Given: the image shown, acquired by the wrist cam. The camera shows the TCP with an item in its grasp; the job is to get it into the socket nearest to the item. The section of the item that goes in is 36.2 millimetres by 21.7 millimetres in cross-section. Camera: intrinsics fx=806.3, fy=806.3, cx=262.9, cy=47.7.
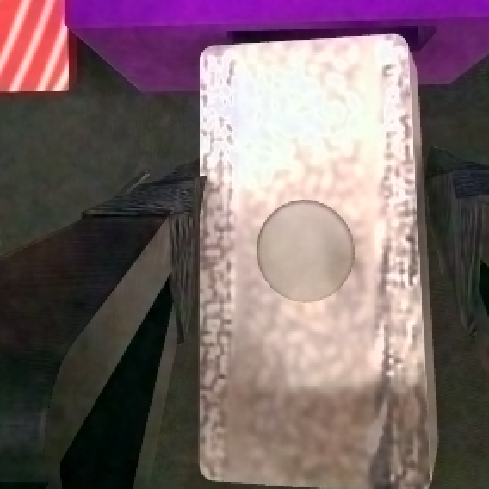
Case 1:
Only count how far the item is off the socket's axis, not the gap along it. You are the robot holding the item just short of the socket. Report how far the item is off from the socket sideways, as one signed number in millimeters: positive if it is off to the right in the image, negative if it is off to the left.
-3 mm

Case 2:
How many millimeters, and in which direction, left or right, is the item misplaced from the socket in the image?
3 mm, left
